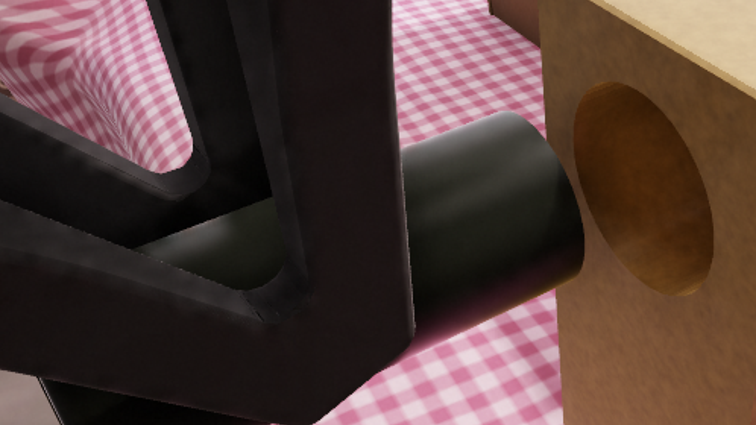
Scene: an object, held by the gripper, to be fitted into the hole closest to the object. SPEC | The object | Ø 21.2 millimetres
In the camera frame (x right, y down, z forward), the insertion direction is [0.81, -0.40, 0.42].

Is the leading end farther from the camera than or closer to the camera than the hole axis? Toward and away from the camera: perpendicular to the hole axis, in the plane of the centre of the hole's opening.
Farther

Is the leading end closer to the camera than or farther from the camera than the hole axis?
Farther
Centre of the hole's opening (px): (638, 192)
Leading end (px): (531, 198)
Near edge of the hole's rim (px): (697, 168)
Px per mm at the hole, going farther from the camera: 4.3
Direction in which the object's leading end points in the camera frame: [0.81, -0.39, 0.43]
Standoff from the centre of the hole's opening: 10.2 mm
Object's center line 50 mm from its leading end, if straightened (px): (92, 388)
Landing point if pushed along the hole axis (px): (602, 167)
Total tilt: 1 degree
